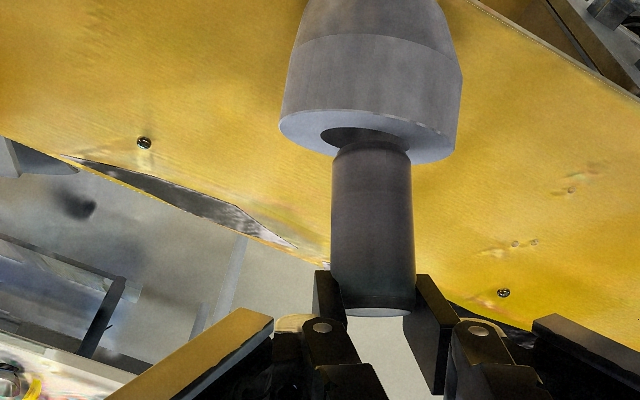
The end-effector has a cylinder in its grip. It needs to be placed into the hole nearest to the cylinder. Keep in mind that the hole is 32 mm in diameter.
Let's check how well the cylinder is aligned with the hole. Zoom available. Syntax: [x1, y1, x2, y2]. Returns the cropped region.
[280, 70, 610, 400]
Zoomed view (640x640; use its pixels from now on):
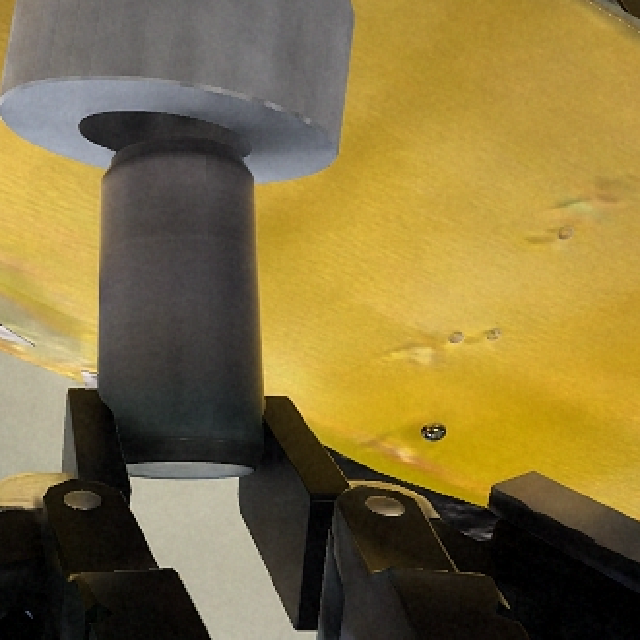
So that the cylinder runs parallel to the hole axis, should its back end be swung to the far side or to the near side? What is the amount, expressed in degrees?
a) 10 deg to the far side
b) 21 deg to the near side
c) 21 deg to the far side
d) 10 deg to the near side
a
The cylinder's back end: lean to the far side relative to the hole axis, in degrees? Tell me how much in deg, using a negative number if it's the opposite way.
-10
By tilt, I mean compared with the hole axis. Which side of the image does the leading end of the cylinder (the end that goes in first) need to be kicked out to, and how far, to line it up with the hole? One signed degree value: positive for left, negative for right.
-8°
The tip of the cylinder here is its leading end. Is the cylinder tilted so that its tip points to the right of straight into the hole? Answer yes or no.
no
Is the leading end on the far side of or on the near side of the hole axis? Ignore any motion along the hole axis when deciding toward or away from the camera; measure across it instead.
near side
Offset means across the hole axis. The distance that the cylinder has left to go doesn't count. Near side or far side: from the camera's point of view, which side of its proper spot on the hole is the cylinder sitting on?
Near side
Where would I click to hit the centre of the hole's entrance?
[164, 139]
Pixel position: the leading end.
[176, 165]
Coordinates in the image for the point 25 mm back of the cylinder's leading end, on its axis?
[178, 298]
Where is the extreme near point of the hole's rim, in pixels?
[167, 113]
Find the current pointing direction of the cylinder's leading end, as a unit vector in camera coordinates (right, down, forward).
[0.02, -0.94, 0.33]
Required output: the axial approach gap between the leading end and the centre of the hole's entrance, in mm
5
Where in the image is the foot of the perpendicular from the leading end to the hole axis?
[160, 166]
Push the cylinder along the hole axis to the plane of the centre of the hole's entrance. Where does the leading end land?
[180, 138]
